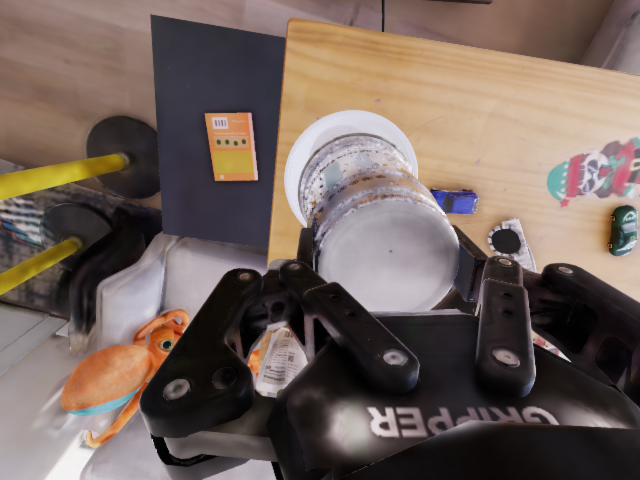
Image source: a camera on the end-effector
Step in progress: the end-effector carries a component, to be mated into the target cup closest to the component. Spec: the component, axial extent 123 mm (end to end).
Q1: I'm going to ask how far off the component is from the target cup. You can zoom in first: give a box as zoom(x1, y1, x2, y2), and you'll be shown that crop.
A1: zoom(200, 70, 450, 320)
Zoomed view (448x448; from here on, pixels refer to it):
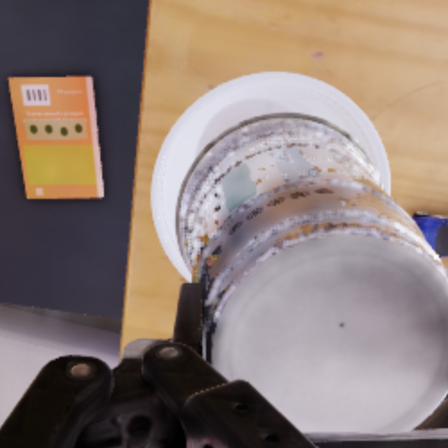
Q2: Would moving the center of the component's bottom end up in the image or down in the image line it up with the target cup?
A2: Up
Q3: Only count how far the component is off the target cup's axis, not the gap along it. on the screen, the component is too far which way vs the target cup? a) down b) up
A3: a
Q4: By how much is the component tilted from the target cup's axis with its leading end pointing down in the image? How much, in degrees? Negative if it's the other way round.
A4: -1
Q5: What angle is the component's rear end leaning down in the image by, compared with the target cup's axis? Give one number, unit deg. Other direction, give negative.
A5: 1
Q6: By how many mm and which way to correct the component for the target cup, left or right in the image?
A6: 2.7 mm left
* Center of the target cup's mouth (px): (270, 201)
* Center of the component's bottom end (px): (280, 222)
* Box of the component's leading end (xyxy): [175, 112, 385, 317]
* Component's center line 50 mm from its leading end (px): (295, 259)
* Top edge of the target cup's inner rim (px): (275, 78)
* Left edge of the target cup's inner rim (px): (156, 201)
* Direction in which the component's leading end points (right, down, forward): [0.00, -0.41, 0.91]
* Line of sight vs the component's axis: 17°
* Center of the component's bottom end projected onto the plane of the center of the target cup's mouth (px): (275, 212)
